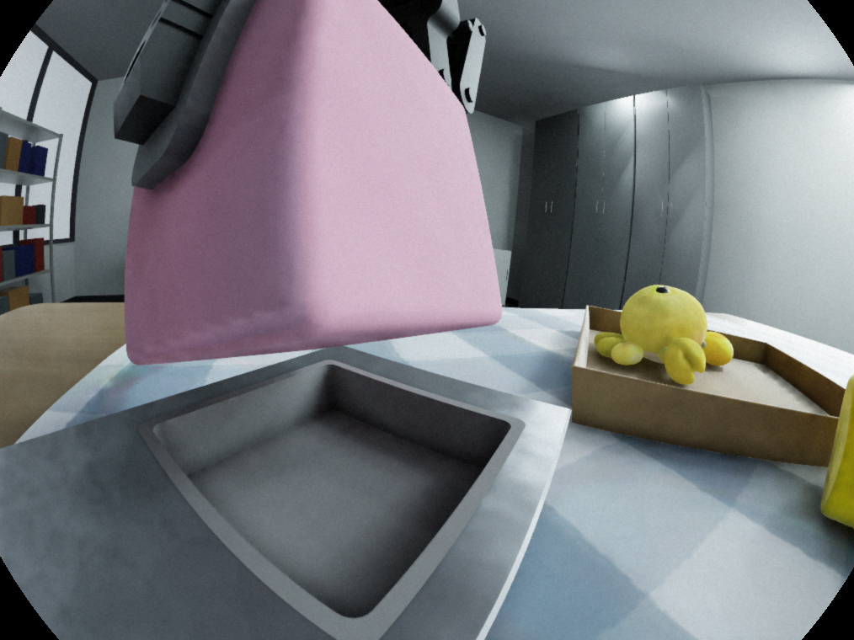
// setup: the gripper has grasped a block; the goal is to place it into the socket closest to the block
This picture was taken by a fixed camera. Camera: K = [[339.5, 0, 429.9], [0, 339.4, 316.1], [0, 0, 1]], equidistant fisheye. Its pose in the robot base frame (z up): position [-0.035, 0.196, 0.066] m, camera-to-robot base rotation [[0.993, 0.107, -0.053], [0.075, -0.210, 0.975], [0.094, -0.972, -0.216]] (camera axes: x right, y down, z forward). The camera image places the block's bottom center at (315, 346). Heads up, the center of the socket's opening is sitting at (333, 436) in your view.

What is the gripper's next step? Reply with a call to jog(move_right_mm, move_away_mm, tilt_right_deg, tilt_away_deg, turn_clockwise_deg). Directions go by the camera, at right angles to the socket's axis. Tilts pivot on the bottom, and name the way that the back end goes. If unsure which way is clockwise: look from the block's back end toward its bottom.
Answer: jog(2.7, -0.2, 7, -20, 3)
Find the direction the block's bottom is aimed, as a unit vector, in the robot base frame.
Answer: [0.24, -0.26, -0.93]
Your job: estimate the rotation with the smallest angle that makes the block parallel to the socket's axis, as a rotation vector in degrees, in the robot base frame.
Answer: [15, 14, 0]
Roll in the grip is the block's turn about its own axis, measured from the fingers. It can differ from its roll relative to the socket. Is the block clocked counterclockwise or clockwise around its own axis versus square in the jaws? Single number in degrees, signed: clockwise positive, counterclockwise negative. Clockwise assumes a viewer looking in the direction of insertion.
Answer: -1.1
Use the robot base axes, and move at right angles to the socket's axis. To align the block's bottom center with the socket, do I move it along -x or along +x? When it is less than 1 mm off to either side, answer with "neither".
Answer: +x
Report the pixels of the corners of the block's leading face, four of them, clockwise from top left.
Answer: (126, 366), (308, 336), (505, 323), (317, 349)
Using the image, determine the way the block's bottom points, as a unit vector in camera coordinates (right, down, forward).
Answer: [0.13, 0.99, -0.07]
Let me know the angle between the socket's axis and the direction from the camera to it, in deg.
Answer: 56.6°
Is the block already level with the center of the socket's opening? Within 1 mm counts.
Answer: No
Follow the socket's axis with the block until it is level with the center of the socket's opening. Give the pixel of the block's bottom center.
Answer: (318, 435)
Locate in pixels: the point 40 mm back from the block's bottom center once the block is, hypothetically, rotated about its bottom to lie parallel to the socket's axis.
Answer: (336, 93)
